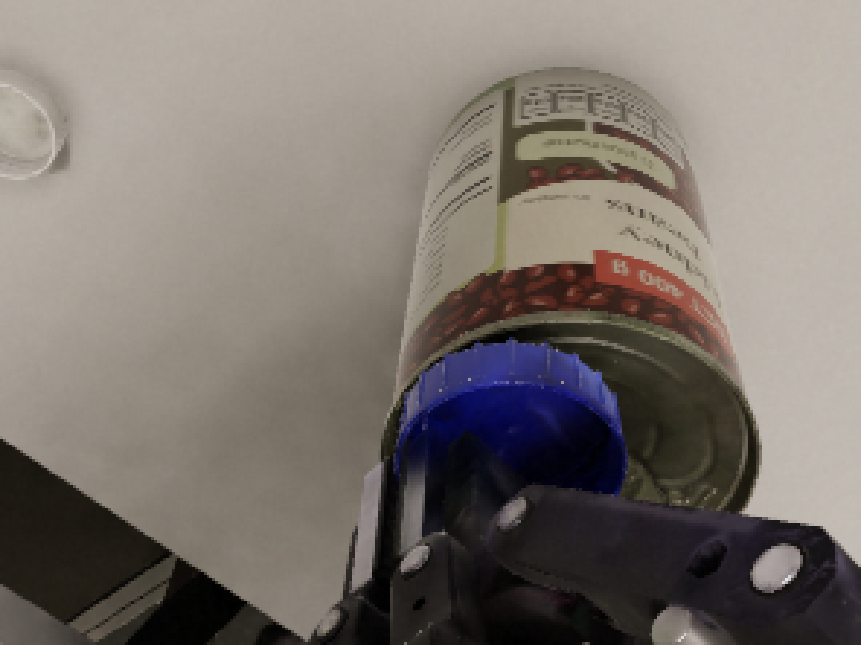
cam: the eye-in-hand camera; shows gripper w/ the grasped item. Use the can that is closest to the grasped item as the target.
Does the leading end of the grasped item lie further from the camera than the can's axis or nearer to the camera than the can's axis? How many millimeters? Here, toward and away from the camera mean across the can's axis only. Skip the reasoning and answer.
22.7 mm nearer
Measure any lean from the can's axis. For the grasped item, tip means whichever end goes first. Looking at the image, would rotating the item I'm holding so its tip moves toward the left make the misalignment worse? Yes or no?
Yes
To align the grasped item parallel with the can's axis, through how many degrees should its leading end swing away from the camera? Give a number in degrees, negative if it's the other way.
1.7
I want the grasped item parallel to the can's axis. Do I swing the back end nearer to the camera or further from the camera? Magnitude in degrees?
1.7 degrees nearer
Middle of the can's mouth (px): (568, 471)
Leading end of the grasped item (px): (509, 422)
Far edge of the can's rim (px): (565, 590)
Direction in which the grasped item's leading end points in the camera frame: [0.03, -0.66, 0.75]
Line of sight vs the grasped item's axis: 43.1 degrees
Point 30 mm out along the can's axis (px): (571, 588)
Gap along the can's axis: 11.1 mm
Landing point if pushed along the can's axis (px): (510, 382)
